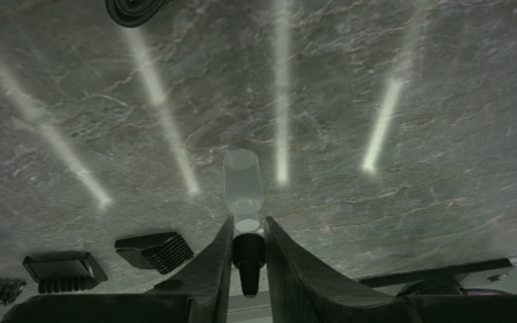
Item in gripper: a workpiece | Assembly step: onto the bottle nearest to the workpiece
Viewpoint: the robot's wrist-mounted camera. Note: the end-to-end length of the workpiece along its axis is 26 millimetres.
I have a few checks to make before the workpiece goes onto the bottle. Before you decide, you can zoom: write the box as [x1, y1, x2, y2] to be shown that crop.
[200, 210, 310, 320]
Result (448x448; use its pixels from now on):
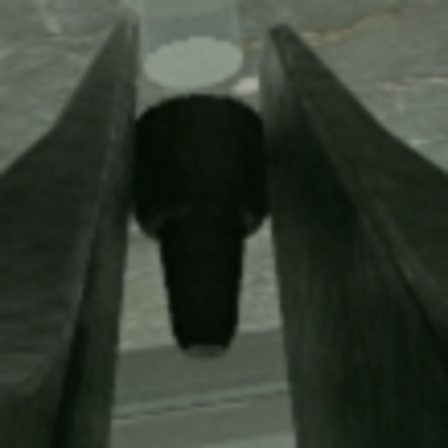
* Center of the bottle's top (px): [193, 64]
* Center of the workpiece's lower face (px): [198, 125]
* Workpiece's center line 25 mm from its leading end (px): [205, 347]
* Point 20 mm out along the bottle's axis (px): [210, 230]
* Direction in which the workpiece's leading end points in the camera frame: [-0.05, -0.74, 0.68]
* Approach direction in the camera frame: [-0.12, -0.74, 0.66]
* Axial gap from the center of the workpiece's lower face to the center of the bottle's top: 5.4 mm
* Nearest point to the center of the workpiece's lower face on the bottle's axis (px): [197, 106]
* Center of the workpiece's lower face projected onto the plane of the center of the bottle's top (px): [194, 83]
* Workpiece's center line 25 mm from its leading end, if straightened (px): [221, 347]
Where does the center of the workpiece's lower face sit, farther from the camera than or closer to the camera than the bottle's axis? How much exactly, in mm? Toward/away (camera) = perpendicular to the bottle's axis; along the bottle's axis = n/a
Farther, 4.7 mm
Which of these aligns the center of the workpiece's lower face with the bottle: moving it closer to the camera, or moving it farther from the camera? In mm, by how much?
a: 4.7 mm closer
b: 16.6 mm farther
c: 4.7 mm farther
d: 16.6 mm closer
a
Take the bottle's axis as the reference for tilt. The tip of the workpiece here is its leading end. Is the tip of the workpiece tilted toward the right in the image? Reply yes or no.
yes
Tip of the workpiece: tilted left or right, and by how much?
Right by 3.9°
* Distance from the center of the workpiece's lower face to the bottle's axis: 4.7 mm
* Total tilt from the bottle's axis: 4.0°
